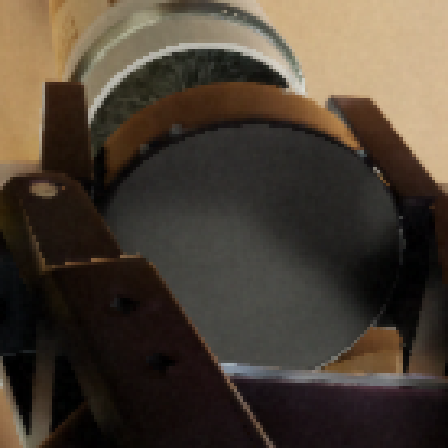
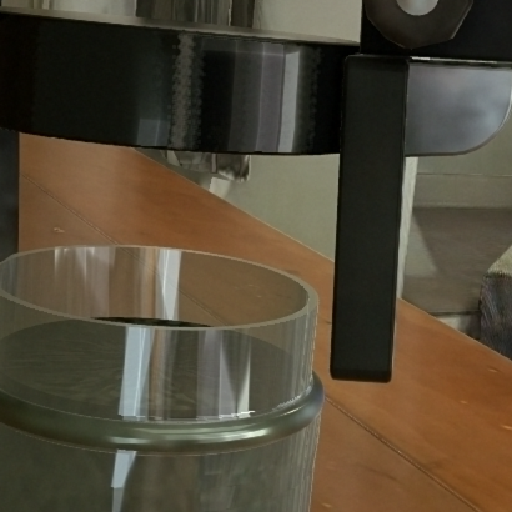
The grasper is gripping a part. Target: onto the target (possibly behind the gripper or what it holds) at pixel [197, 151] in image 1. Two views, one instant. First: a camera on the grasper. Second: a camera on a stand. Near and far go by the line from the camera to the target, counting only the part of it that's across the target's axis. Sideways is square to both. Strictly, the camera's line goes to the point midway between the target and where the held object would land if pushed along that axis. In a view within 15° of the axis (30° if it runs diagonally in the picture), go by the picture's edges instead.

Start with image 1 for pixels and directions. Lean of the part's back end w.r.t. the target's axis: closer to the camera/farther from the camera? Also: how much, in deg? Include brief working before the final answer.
If it were straight, the part would be seen about 36° from end-on
It's seen about 33° from end-on
Its back end leans 36 - 33 = 3° closer to the camera, so its leading end points farther from the camera
Final answer: 3° closer

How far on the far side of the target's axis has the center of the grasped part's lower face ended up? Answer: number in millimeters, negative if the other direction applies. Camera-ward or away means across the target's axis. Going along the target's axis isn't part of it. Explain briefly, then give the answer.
Image 1: leading end at (223, 217), target at (197, 151)
Image 2: leading end at (170, 130), target at (155, 283)
Let g be the gap along the axis, d the offset away from image 1's camera, and s the offset to the right in image 1
s ≈ 0.3 mm
In image 1 it looks 10.7 mm out along the axis: 0.53 g + 0.85 d = 10.7
In image 2 it looks 18.1 mm out along the axis: 0.97 g - 0.24 d + 0.06 s = 18.1
Solving: g = 18.8 mm, d = 0.8 mm
Final answer: 0.8
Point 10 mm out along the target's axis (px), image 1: (208, 183)
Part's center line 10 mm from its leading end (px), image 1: (237, 255)
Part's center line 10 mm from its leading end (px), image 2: (174, 45)
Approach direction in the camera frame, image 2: [-0.12, 0.95, 0.27]
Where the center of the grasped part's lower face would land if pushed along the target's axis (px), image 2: (160, 284)
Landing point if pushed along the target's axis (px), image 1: (200, 153)

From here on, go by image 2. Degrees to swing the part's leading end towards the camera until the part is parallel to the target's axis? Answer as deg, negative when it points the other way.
-3
